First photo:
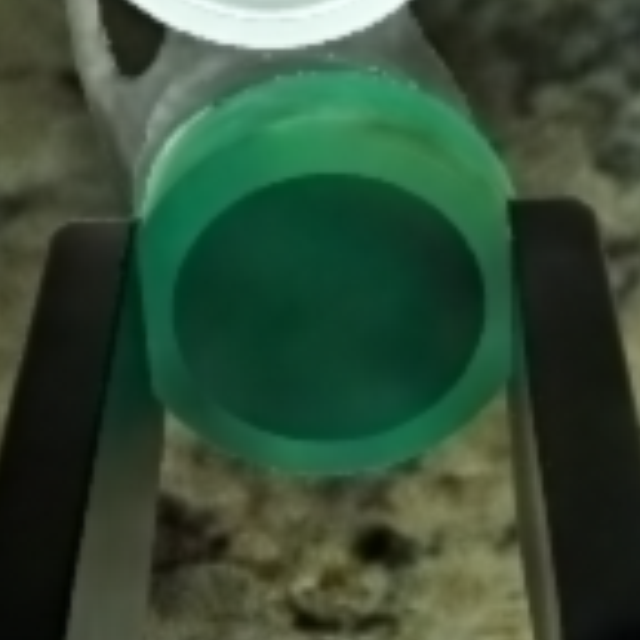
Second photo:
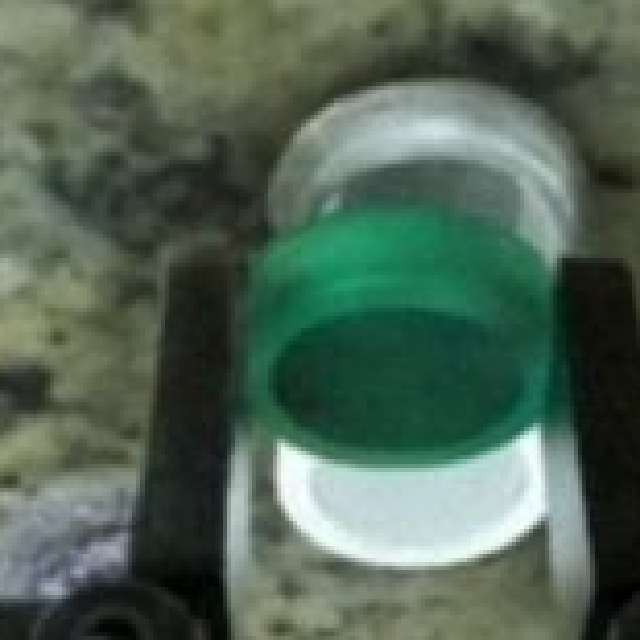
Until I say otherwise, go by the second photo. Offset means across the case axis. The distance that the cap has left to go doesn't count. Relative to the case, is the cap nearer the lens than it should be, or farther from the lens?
Farther
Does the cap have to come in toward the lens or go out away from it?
in
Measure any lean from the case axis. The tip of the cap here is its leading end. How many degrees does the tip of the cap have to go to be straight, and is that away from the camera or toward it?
6°, away from the camera
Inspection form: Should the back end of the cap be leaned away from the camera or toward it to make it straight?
The back end should be leaned 6° toward the camera.
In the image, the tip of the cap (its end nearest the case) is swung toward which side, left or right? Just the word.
right
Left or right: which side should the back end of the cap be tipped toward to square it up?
Right
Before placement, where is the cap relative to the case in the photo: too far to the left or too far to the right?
It's too far to the left.
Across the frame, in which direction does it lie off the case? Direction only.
left
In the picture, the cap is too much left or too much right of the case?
Too much left
